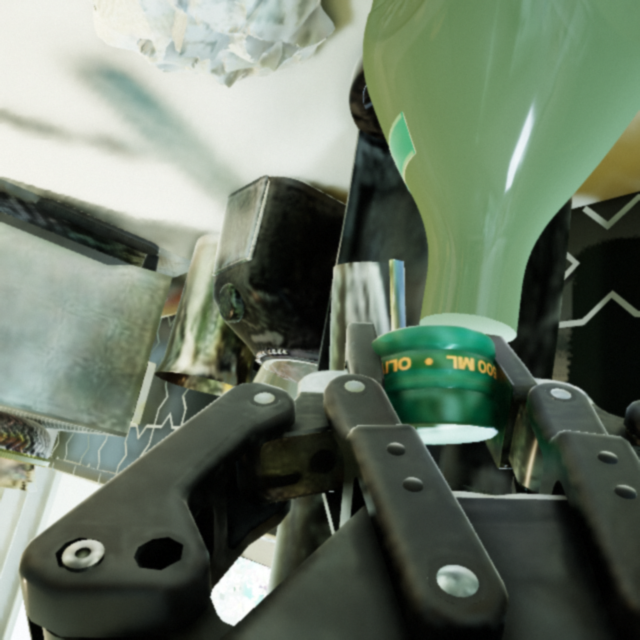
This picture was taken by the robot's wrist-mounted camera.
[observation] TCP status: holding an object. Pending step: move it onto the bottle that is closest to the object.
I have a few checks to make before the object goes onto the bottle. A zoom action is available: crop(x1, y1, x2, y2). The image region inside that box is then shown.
crop(320, 180, 630, 490)
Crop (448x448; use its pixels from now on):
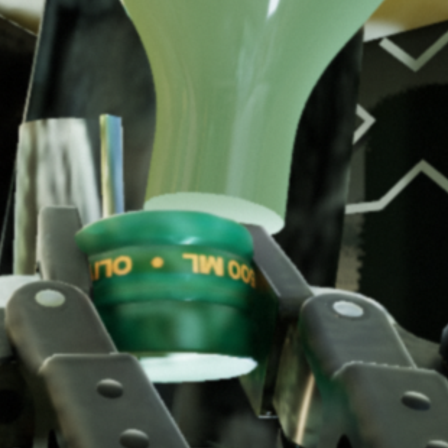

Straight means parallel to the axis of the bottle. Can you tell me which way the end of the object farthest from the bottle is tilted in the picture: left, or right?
Right

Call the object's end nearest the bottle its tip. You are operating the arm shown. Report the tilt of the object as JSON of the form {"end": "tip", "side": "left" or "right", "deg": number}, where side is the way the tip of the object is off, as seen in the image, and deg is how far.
{"end": "tip", "side": "left", "deg": 10}

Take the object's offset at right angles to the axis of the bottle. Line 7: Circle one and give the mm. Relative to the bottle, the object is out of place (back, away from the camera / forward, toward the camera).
Forward, toward the camera, 7.1 mm

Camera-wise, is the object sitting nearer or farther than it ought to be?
nearer

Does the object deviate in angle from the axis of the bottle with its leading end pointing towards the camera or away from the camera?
Away
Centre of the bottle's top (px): (212, 216)
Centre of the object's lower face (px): (160, 236)
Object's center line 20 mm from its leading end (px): (164, 349)
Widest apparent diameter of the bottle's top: 142 px
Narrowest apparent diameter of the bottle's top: 42 px
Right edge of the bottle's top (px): (284, 227)
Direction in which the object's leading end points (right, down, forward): [0.03, -0.94, 0.35]
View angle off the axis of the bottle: 72°
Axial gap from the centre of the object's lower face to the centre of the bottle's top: 7.2 mm
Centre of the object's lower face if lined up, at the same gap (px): (207, 254)
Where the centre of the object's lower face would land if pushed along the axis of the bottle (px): (166, 197)
